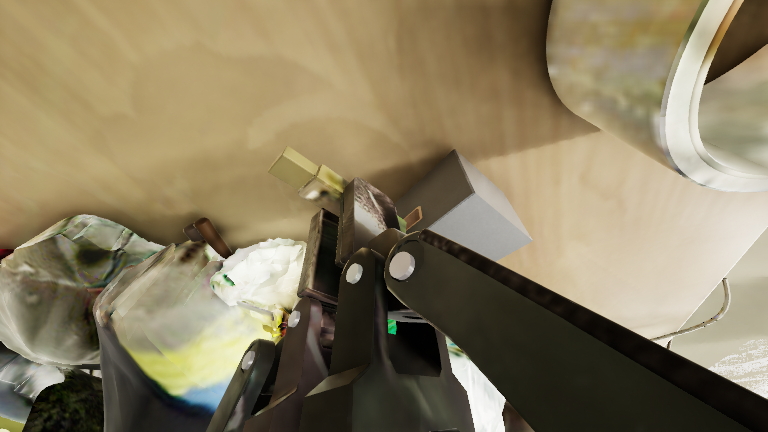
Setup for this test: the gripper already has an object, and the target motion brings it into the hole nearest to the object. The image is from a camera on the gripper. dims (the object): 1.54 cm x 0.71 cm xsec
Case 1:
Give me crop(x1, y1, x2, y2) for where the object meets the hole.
crop(270, 130, 430, 290)
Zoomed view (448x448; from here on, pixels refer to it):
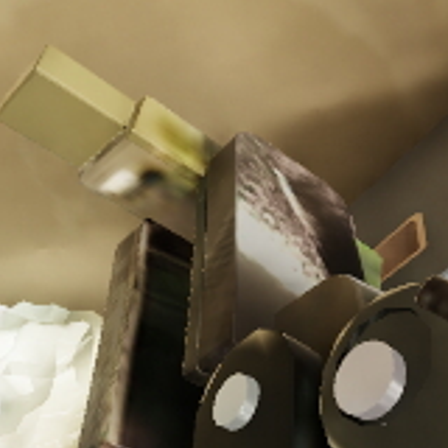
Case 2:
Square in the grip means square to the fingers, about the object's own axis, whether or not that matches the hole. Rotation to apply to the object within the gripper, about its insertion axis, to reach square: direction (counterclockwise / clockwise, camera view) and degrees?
counterclockwise, 15°
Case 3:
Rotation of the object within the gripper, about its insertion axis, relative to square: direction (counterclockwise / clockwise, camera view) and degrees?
clockwise, 15°
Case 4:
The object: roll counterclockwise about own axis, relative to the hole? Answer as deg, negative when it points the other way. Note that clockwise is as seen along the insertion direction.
-13
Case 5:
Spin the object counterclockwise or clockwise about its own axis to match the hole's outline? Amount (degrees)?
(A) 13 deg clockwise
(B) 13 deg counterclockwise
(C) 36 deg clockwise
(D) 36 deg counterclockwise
B
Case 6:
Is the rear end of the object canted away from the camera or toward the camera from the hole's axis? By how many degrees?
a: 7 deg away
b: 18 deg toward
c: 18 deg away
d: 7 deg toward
d
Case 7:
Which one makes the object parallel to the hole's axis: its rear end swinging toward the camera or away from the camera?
away
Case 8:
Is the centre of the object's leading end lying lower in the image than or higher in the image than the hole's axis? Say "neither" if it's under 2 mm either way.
lower
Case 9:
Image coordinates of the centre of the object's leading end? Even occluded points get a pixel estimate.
(346, 288)
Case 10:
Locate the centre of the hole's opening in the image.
(382, 261)
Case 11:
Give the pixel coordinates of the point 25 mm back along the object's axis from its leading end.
(224, 211)
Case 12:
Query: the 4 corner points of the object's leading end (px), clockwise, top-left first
(315, 285), (383, 253), (381, 292), (310, 321)
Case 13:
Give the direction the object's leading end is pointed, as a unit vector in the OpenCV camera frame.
[0.71, 0.47, 0.52]
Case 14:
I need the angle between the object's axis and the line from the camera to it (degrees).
55
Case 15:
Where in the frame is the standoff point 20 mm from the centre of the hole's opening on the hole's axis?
(285, 199)
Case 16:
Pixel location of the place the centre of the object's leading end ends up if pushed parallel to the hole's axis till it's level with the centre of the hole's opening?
(361, 297)
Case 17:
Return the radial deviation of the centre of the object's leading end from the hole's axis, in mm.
6.9
